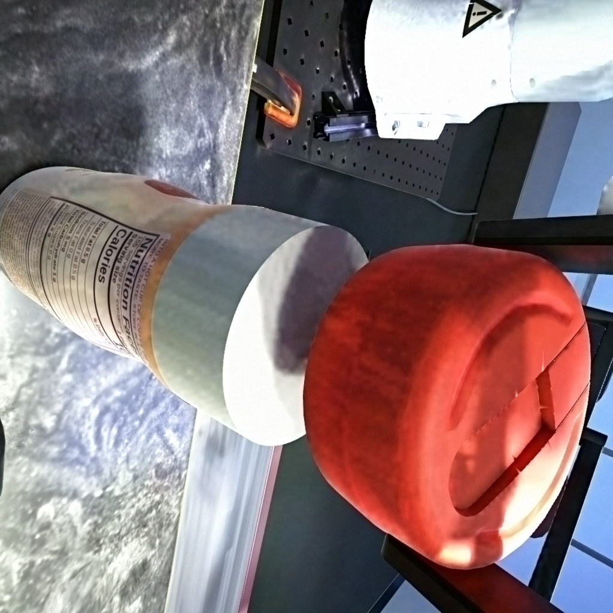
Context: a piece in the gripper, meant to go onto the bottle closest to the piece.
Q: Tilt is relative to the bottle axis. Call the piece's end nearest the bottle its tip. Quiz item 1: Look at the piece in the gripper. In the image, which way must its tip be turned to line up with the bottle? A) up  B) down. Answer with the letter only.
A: A
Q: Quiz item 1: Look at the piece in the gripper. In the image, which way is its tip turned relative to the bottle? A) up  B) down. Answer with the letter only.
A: B
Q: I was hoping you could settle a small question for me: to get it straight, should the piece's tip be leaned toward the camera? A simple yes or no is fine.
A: Yes
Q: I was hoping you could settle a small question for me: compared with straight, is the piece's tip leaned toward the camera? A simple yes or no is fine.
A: No
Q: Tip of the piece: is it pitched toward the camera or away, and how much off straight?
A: Away, 20°
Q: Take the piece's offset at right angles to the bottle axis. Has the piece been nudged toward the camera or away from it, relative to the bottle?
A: Away from it
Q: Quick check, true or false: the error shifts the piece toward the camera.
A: False
